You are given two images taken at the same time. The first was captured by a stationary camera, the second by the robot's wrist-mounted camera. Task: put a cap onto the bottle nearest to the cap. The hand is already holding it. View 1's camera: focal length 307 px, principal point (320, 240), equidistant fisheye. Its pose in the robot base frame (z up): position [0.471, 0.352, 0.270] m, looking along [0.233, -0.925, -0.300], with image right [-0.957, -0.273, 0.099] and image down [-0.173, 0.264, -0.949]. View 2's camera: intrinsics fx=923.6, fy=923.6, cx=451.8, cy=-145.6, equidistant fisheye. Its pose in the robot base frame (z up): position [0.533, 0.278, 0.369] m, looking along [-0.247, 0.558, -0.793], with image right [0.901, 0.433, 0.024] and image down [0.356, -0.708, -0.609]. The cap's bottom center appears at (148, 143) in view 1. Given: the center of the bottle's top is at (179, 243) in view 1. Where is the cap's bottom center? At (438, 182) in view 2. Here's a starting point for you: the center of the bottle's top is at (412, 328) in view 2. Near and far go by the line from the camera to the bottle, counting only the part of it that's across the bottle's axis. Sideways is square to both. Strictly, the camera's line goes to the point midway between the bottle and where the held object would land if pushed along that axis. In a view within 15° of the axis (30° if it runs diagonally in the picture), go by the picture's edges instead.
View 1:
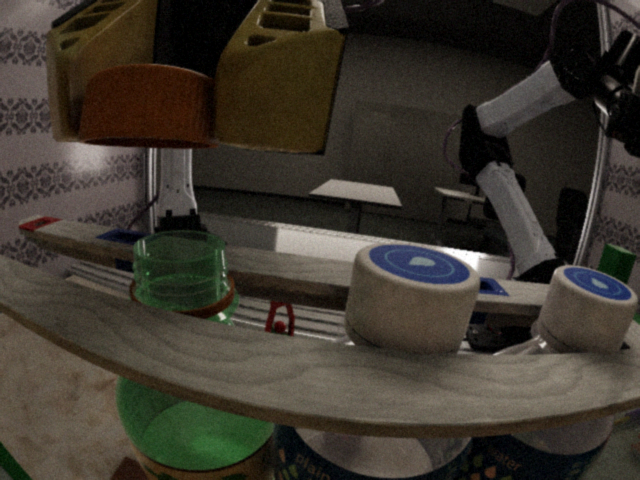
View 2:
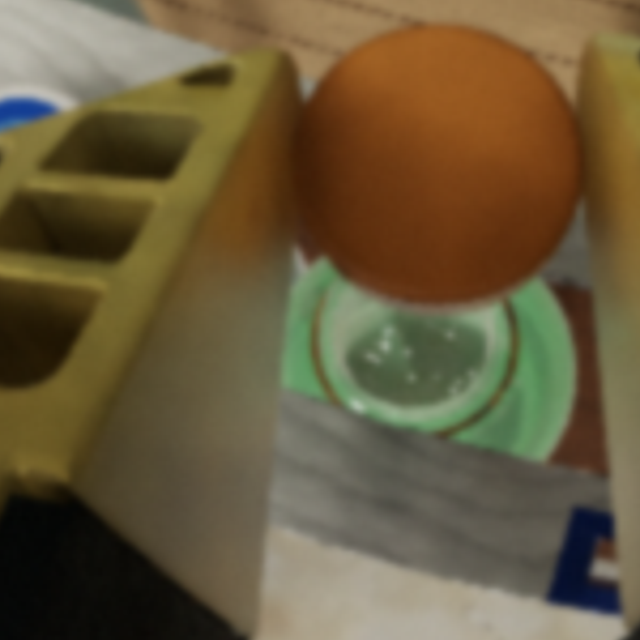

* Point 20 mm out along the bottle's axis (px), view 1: (178, 166)
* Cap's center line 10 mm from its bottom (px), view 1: (153, 96)
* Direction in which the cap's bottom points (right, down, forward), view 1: [-0.10, 0.97, 0.20]
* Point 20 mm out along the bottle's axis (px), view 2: (409, 304)
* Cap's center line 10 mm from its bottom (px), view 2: (437, 162)
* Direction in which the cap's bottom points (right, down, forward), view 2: [0.00, 0.53, 0.85]
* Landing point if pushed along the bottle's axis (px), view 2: (436, 237)
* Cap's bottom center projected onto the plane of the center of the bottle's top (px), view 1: (152, 262)

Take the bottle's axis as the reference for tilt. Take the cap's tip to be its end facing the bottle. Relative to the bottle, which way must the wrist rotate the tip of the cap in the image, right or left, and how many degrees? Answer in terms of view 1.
Right, 3 degrees

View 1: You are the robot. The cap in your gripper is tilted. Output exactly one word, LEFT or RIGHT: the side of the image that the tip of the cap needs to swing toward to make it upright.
RIGHT

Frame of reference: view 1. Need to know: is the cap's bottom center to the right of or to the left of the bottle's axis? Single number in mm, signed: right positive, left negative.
-7.1

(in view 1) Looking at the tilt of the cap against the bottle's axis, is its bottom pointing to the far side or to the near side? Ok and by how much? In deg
5 degrees to the near side

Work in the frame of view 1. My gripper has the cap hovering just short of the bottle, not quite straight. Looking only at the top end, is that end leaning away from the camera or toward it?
Away from the camera.

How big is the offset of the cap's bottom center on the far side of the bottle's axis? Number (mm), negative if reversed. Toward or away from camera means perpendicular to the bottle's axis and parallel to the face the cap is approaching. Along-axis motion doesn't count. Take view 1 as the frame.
-11.3

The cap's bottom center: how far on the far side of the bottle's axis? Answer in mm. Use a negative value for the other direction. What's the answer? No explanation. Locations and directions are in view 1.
-11.3
